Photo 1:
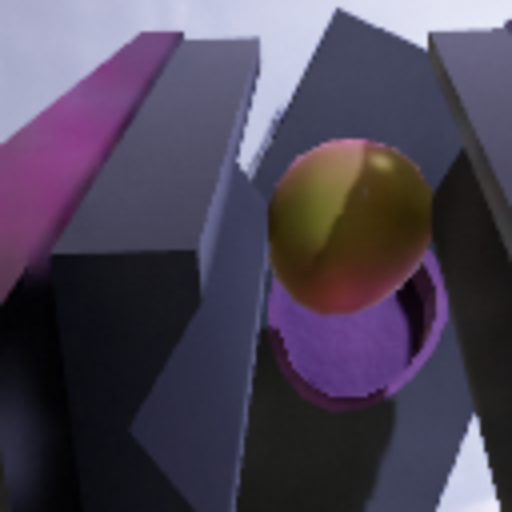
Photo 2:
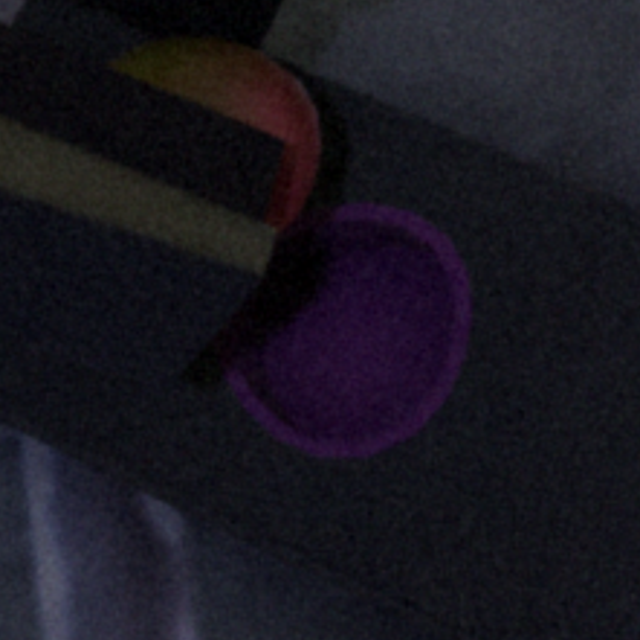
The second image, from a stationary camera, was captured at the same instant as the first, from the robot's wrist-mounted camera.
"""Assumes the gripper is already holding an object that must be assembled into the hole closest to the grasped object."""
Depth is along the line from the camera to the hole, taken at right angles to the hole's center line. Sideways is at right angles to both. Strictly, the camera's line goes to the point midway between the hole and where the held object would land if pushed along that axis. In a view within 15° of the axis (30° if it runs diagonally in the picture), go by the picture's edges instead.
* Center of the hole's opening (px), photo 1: (358, 314)
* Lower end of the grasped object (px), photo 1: (345, 241)
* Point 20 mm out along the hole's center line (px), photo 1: (394, 251)
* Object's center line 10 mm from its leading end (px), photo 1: (363, 186)
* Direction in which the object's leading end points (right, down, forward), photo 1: [-0.16, 0.43, 0.89]
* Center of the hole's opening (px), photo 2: (337, 329)
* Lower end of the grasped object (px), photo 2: (208, 158)
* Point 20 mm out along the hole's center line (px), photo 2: (212, 237)
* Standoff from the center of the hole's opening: 22.2 mm
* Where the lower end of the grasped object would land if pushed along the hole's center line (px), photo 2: (346, 264)
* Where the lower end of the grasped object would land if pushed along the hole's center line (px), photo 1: (312, 313)

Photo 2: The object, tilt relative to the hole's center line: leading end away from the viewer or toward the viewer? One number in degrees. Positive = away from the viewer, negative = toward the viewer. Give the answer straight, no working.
+8

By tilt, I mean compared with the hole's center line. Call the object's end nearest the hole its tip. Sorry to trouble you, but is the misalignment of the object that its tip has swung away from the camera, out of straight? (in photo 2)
Yes

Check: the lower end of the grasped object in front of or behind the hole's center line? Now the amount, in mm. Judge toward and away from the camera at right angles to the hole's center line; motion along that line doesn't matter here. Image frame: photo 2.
3.2 mm behind

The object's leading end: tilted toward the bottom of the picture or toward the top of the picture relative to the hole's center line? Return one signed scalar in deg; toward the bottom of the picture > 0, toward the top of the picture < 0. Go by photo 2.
+5

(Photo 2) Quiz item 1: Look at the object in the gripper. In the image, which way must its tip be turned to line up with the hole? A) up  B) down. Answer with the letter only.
A

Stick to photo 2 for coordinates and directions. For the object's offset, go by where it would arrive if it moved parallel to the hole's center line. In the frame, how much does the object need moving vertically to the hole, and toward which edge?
4.7 mm, toward the bottom edge

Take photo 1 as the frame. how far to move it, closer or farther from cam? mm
farther, 2.6 mm

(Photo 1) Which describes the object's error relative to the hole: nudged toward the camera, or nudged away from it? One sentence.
It's nudged toward the camera.

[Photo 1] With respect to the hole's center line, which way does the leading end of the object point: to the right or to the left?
Right

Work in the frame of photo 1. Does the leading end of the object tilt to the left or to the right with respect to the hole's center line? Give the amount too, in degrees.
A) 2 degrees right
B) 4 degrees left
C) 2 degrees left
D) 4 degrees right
D
